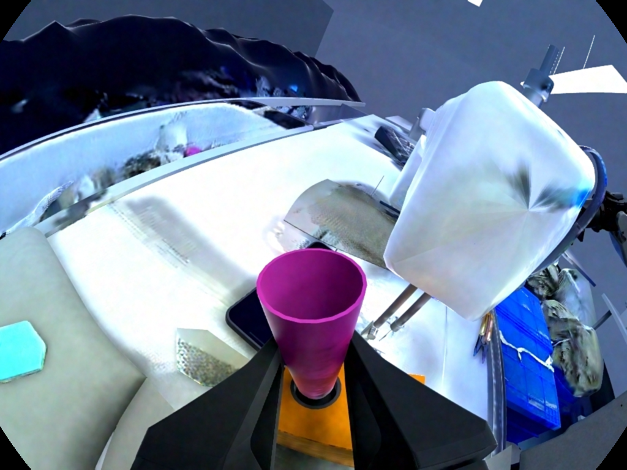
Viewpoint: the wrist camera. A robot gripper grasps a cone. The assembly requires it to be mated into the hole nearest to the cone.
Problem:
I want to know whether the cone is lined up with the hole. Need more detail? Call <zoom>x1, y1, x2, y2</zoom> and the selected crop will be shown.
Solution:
<zoom>250, 290, 410, 450</zoom>
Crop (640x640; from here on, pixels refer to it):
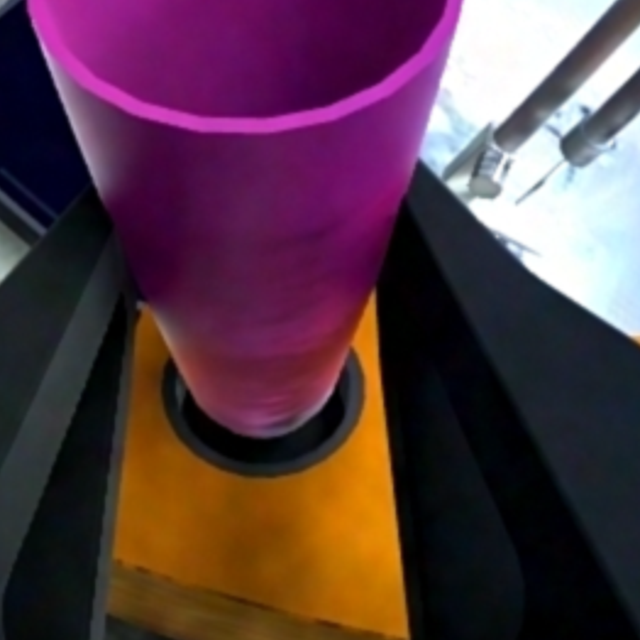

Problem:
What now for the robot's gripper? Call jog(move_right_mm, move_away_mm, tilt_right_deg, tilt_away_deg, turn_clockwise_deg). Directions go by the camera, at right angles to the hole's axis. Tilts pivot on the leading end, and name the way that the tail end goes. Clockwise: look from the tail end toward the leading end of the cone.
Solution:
jog(0.2, 0.5, 1, 0, 0)
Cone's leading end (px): [262, 386]
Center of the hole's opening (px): [263, 386]
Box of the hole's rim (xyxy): [175, 312, 350, 464]
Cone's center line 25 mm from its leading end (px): [259, 308]
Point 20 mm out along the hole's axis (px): [265, 327]
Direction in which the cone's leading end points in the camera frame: [0.02, 0.85, 0.53]
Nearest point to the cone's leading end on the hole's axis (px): [263, 383]
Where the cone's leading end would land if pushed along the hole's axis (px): [261, 389]
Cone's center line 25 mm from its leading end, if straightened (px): [264, 309]
